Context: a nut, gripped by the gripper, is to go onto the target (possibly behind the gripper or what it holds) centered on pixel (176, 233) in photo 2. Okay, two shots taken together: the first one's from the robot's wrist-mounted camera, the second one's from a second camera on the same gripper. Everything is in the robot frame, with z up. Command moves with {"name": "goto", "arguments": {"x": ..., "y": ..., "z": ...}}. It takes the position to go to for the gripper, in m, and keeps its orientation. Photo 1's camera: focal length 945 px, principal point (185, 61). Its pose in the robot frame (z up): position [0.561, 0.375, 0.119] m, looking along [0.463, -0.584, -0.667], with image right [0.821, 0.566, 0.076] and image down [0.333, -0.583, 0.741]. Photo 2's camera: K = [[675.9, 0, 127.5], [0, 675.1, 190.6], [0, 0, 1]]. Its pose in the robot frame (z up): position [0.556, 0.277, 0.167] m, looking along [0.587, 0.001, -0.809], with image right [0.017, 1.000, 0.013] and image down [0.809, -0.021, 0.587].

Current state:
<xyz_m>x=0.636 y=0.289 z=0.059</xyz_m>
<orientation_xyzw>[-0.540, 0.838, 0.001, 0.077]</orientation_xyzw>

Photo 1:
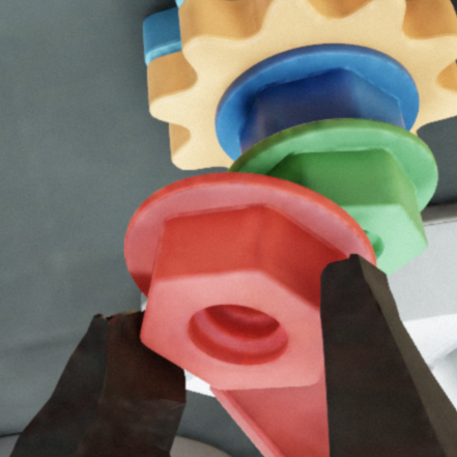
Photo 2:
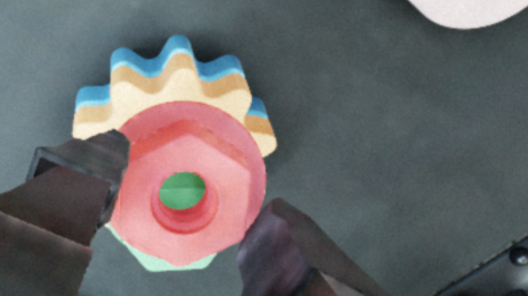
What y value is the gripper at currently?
0.289 m

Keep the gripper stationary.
{"name": "goto", "arguments": {"x": 0.636, "y": 0.289, "z": 0.059}}
